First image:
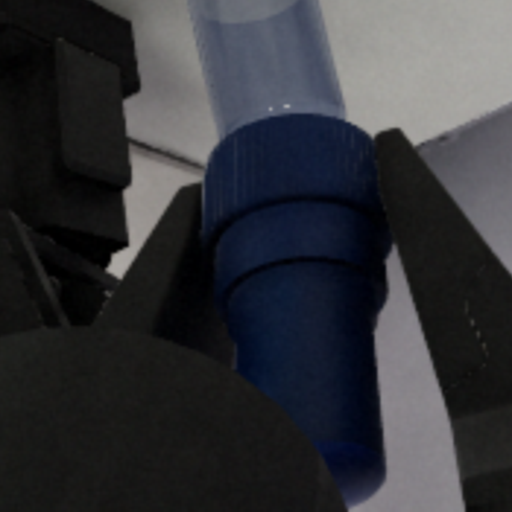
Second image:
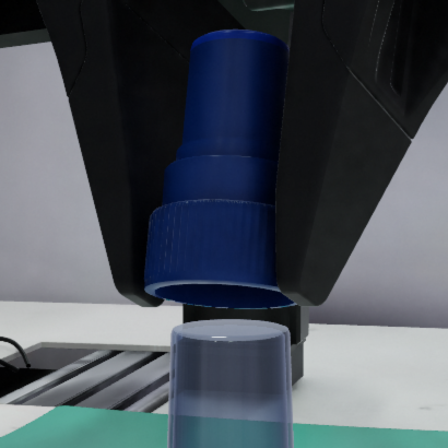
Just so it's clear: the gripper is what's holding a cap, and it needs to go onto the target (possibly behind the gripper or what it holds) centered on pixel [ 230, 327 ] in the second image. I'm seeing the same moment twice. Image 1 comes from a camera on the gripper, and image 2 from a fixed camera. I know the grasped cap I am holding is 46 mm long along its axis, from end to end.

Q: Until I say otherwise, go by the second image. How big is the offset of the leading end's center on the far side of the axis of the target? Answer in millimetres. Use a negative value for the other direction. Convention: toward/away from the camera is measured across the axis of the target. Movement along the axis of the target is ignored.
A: -1

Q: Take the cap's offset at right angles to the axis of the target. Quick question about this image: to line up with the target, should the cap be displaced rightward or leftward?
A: It should be displaced rightward.

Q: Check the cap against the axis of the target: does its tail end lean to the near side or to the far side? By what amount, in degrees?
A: 16.8 deg to the far side

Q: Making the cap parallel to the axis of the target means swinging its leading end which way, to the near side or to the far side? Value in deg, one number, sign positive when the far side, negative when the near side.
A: 16.8

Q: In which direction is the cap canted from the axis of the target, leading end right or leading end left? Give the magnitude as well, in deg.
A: 3.6 deg left
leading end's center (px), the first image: (295, 171)
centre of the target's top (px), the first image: (285, 135)
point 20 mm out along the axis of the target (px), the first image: (314, 260)
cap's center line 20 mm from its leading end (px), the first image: (301, 290)
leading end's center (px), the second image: (225, 296)
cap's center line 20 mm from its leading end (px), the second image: (232, 183)
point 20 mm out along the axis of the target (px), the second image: (230, 211)
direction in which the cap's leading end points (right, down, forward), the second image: [-0.07, 0.99, -0.15]
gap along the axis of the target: 6 mm
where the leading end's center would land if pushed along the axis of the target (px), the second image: (225, 328)
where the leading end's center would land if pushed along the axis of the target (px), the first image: (287, 138)
